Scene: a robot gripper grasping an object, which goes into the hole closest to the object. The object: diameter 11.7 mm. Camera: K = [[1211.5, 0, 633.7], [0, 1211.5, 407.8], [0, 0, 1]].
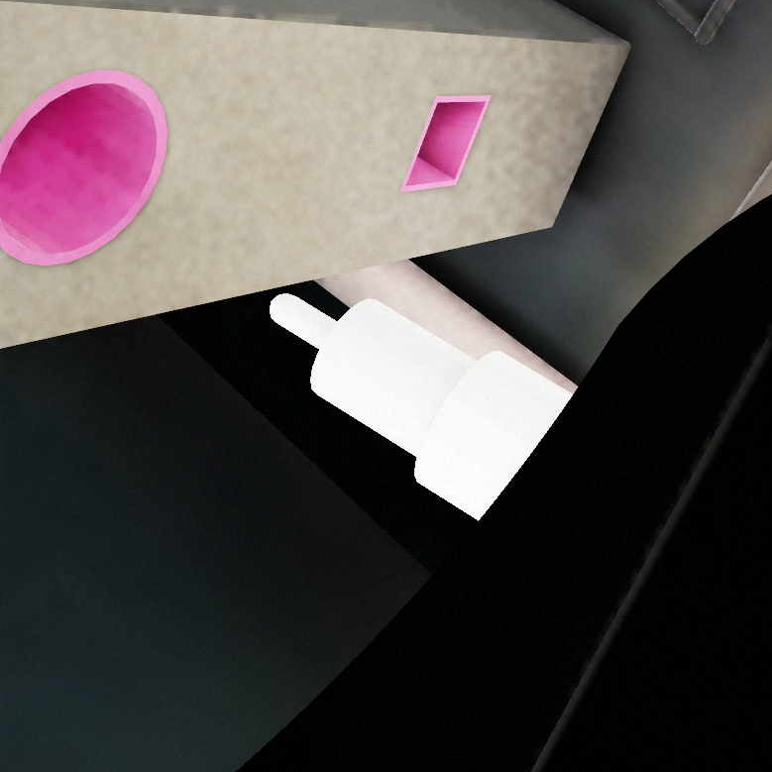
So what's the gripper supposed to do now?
Tilt the object's tail end 2.6 deg down in the image and 3.8 deg closer to the camera, pivoting on its leading end. Shift the object 4 mm closer to the camera. Then slide it straight in.
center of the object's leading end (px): (273, 301)
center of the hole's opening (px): (81, 170)
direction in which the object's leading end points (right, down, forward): [-0.85, -0.51, 0.16]
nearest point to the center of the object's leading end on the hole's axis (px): (248, 284)
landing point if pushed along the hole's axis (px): (112, 192)
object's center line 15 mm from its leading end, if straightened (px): (420, 402)
